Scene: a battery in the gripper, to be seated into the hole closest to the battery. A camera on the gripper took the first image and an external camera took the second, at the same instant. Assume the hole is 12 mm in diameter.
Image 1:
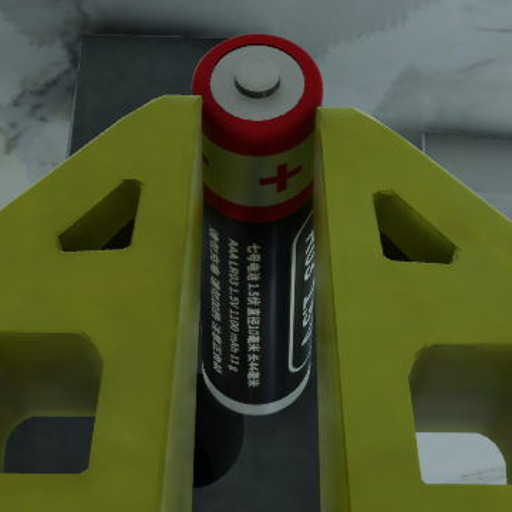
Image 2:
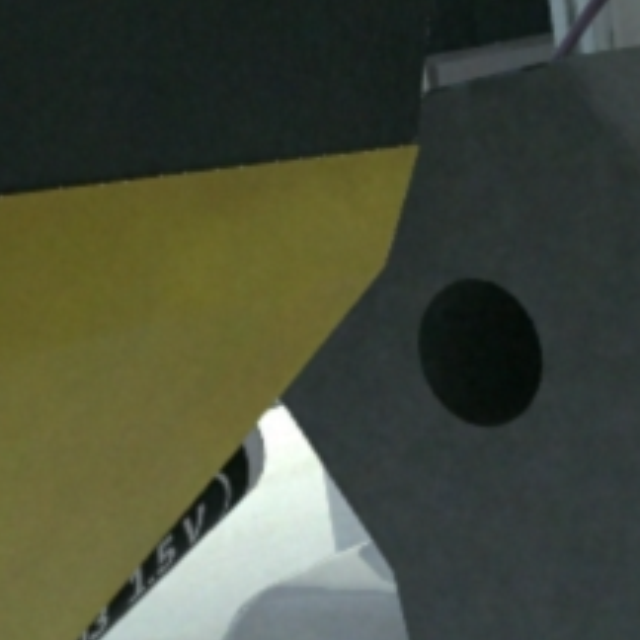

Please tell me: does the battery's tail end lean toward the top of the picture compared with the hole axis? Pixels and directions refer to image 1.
Yes
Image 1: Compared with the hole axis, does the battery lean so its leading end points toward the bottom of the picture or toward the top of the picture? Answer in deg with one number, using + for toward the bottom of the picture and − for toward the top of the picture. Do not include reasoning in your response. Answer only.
+15
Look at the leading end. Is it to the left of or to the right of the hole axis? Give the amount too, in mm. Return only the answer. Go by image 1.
Right, 3.1 mm
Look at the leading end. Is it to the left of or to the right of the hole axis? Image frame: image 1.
Right
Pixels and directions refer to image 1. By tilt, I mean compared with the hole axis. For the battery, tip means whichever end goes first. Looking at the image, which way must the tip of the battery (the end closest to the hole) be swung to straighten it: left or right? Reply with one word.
left
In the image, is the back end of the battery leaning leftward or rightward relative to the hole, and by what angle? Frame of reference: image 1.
Leftward, 8°
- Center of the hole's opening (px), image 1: [189, 428]
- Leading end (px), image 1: [256, 368]
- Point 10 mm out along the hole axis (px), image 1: [200, 408]
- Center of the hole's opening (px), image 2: [478, 353]
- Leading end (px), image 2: [207, 432]
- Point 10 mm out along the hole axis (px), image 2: [401, 379]
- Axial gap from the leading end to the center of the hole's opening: 27.9 mm
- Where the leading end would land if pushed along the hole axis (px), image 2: [446, 352]
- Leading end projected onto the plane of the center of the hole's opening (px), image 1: [218, 432]
